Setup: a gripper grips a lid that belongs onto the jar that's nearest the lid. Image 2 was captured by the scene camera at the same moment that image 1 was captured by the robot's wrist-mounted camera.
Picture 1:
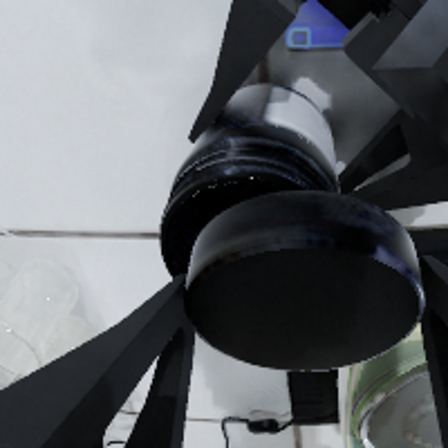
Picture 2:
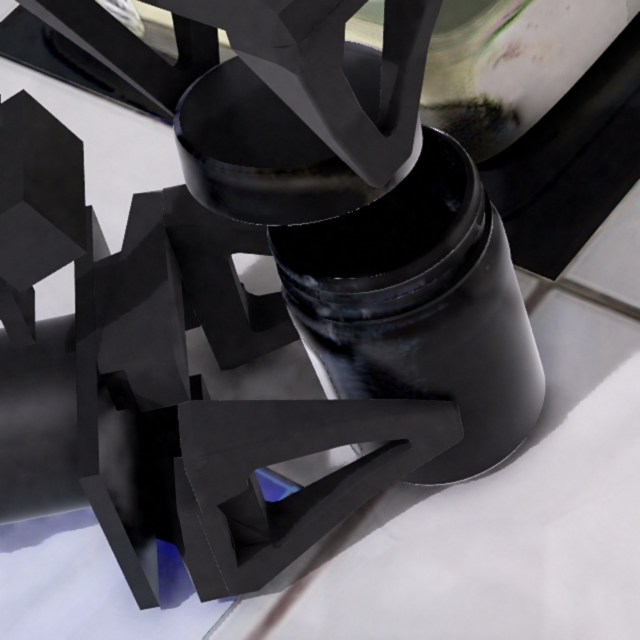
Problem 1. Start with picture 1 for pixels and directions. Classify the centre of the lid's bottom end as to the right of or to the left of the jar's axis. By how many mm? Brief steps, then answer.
Leading end at (304, 273), jar at (246, 257)
Gap along the axis ≈ 10.8 mm
Pushed straight on, it lands at (304, 251)
Its miss has a component of 56.8 px to the right
Scale that way ≈ 3.21 px/mm
Offset = 56.8 / 3.21 = 17.7 mm
Answer: right, 17.7 mm
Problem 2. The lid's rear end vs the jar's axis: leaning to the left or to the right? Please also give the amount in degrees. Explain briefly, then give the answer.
Leading end at (304, 273)
10 mm back along its center line: (304, 302)
If it were straight, that would be at (303, 297)
The difference has a component of 1.7 px to the right
At about 3.67 px/mm, that's 1.7 / 3.67 = 0.5 mm
Its rear end leans asin(0.5 / 10) = 3° that way, so its leading end points to the left
Answer: right, 3°
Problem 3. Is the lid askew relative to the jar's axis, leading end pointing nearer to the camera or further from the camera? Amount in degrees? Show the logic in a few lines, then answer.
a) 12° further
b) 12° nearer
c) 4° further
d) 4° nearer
Leading end at (304, 273)
10 mm back along its center line: (304, 302)
If it were straight, that would be at (303, 297)
The difference has a component of 5.3 px further from the camera
At about 2.66 px/mm, that's 5.3 / 2.66 = 2.0 mm
Its rear end leans asin(2.0 / 10) = 12° that way, so its leading end points nearer to the camera
Answer: b
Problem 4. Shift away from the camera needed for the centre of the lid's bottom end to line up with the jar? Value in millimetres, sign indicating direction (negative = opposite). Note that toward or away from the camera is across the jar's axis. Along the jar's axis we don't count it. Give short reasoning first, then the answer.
Picture 1: leading end at (304, 273), jar at (246, 257)
Picture 2: leading end at (302, 153), jar at (368, 196)
Let g be the gap along the axis, d the offset away from picture 1's camera, and s the offset to the right in picture 1
s ≈ 17.7 mm
In picture 1 it looks 1.6 mm out along the axis: 0.62 g + 0.78 d - 0.08 s = 1.6
In picture 2 it looks -12.6 mm across the axis (right is positive): 0.88 d - 0.47 s = -12.6
Solving: g = 11.0 mm, d = -4.9 mm
Answer: 4.9
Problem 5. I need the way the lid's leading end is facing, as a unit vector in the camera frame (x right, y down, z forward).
[-0.02, -0.62, 0.79]
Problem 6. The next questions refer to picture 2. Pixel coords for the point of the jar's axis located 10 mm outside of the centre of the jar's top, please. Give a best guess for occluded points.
(359, 170)
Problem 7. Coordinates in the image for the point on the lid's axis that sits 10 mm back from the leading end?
(296, 121)
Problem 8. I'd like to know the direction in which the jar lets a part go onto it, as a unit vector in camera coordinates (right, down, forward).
[0.27, 0.63, 0.73]
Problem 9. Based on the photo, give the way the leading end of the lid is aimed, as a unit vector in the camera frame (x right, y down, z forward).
[0.15, 0.76, 0.63]
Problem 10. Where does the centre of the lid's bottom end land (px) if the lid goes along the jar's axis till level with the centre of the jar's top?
(313, 180)
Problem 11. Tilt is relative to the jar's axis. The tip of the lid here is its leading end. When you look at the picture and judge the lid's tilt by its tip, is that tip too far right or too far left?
The tip is too far left.
